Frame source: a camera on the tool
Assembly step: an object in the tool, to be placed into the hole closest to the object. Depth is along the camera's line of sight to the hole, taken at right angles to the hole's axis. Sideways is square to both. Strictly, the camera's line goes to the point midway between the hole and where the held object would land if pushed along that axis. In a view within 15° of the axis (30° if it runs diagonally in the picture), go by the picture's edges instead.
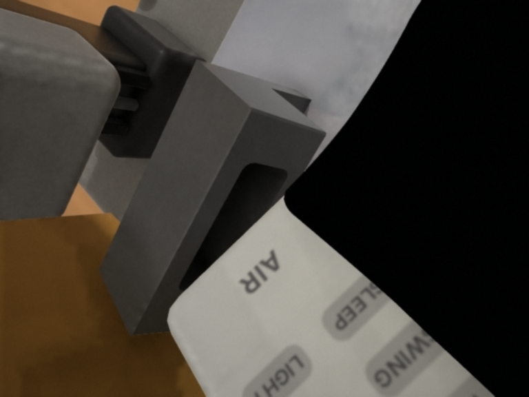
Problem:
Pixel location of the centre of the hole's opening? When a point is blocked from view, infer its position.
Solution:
x=232, y=231
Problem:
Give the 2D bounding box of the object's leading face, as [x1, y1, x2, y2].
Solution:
[161, 166, 332, 324]
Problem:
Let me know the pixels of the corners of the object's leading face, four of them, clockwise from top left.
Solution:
x=161, y=307, x=307, y=166, x=332, y=199, x=202, y=324
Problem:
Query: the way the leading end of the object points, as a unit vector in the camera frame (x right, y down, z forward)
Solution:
[-0.54, -0.57, 0.62]
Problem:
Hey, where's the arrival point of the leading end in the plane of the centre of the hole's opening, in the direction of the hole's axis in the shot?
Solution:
x=194, y=179
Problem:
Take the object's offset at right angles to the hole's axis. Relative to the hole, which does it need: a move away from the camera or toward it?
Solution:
away
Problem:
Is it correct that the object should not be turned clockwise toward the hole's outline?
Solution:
Yes
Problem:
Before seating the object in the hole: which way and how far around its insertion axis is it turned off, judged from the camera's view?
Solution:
clockwise 25°
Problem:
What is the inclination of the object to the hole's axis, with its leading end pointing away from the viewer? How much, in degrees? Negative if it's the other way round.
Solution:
0
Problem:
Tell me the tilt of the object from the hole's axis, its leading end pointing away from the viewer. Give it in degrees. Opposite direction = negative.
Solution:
0
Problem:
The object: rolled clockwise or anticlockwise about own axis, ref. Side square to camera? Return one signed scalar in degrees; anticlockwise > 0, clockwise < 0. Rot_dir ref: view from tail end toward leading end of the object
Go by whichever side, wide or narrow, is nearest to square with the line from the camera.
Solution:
8
